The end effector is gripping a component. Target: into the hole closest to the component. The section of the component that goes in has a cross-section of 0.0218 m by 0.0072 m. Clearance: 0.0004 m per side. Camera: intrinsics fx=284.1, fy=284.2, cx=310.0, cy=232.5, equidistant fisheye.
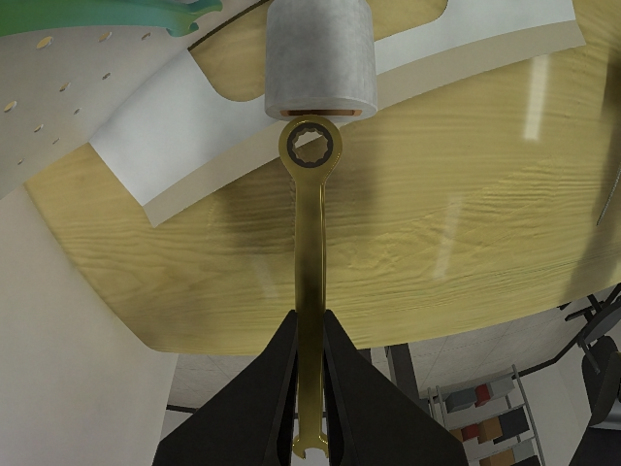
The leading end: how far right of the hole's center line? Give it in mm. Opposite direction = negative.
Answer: -3.5
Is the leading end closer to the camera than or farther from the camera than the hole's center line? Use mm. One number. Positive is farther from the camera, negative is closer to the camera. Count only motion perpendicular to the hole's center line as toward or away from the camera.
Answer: 2.3
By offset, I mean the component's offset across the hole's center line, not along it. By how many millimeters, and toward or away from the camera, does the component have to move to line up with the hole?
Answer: 2.3 mm toward the camera.
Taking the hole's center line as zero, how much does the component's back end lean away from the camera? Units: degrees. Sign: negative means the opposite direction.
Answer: -1
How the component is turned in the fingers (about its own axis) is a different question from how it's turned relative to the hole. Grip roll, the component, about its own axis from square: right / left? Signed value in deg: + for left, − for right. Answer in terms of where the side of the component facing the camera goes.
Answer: 4
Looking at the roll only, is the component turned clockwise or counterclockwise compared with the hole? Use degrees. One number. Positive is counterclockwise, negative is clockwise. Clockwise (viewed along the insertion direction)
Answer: 2
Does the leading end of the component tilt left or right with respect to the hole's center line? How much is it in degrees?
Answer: 1 deg right
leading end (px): [310, 115]
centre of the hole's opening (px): [321, 112]
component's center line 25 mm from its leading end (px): [310, 187]
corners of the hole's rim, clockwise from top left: [285, 110], [356, 110], [353, 115], [288, 115]
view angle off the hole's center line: 76 deg
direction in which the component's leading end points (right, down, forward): [0.00, -0.99, -0.16]
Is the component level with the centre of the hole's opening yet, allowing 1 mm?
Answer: yes
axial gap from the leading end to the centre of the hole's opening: 0.6 mm
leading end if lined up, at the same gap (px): [321, 114]
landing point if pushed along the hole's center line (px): [310, 114]
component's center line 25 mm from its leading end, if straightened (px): [311, 187]
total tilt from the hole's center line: 1 deg
